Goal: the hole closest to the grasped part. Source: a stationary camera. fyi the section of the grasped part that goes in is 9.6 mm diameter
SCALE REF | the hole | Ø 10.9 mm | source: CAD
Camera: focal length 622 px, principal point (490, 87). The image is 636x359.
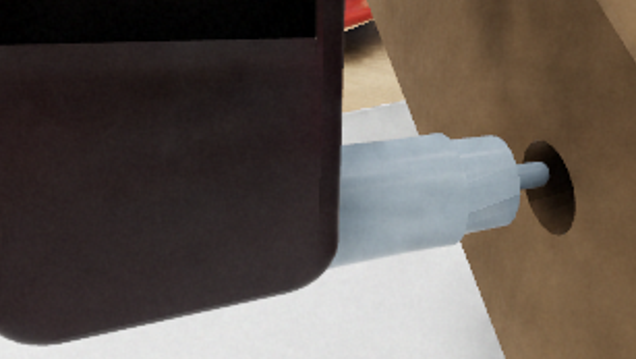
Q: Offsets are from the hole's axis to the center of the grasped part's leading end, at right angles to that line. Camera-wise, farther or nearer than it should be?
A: Nearer

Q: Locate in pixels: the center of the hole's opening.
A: (547, 187)

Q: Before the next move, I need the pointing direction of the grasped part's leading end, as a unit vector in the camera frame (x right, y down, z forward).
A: [0.87, -0.06, 0.48]

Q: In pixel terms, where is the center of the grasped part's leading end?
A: (547, 172)

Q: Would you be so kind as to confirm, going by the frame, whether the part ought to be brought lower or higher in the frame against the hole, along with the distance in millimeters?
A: Lower, 1.6 mm

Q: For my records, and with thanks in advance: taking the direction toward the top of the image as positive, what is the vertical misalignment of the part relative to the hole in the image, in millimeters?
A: +1.6 mm

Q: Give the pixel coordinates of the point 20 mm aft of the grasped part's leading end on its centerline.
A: (375, 199)

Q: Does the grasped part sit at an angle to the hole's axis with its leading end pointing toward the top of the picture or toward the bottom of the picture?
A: Down

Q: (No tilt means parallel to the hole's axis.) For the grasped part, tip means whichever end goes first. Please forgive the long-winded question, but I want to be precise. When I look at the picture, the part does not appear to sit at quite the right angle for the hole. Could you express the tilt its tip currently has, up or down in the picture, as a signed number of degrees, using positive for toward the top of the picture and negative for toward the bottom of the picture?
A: -5°

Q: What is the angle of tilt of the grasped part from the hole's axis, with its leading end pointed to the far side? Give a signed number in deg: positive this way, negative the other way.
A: 4

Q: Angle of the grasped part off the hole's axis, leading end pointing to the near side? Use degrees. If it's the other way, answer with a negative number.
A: -4

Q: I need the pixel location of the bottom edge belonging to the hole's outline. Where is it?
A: (560, 235)

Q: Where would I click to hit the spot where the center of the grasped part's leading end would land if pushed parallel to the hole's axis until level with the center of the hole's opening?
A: (549, 172)

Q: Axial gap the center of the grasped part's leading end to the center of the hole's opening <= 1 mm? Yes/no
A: Yes

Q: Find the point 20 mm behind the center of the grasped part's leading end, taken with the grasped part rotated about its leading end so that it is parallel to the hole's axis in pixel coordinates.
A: (375, 217)
